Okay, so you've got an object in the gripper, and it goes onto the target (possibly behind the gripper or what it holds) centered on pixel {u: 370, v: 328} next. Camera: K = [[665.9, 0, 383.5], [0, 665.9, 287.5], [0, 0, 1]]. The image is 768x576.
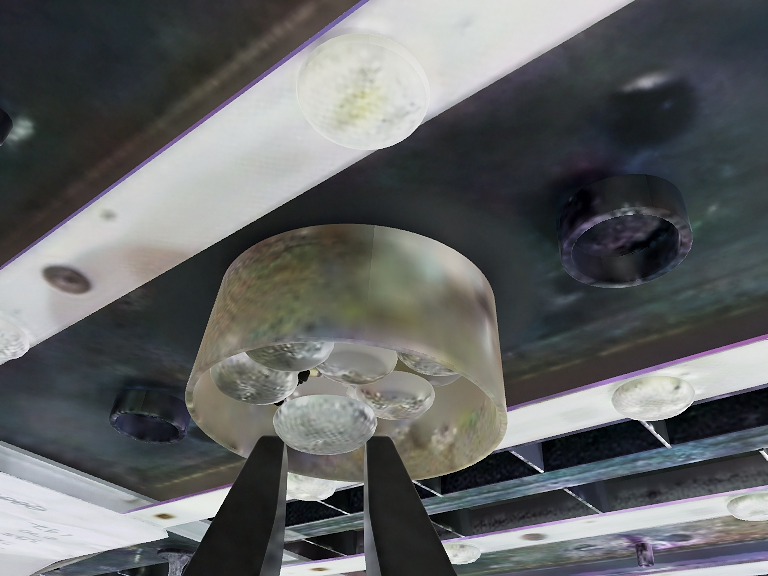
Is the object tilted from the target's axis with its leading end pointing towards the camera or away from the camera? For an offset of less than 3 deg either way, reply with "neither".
neither
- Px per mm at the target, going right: 6.3
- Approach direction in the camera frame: [0.07, -0.80, 0.60]
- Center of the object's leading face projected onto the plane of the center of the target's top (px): [335, 340]
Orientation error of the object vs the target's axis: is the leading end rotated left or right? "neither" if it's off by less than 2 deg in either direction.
Left
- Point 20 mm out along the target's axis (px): [359, 446]
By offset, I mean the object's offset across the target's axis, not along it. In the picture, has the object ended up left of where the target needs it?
Yes
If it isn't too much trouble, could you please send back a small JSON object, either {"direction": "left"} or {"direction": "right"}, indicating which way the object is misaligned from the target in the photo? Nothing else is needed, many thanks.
{"direction": "left"}
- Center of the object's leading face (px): [325, 417]
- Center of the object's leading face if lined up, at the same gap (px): [362, 407]
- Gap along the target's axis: 13.8 mm
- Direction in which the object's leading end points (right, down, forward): [-0.02, -0.81, 0.59]
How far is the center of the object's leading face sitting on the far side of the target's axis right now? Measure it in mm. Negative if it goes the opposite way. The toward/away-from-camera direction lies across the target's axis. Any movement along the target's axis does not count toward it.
4.7
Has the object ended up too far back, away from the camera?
Yes
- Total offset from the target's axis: 7.2 mm
